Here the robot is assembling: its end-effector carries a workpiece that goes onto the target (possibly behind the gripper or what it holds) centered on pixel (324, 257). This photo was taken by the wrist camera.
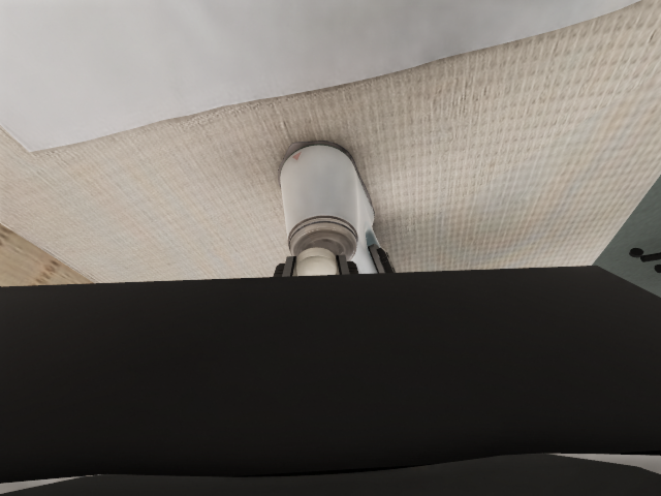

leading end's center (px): (316, 262)
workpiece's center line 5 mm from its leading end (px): (316, 267)
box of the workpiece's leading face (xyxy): [296, 247, 336, 275]
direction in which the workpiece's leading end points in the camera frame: [-0.05, -0.68, 0.73]
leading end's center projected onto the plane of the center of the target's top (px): (316, 258)
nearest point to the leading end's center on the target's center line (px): (324, 262)
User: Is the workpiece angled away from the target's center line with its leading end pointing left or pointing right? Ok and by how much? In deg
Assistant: 0 degrees
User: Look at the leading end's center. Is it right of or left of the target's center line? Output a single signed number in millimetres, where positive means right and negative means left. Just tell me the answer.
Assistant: -6.0
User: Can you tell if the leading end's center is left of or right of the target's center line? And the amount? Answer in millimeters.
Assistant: left, 6.0 mm
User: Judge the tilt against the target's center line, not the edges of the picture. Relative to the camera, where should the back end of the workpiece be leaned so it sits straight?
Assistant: Away from the camera
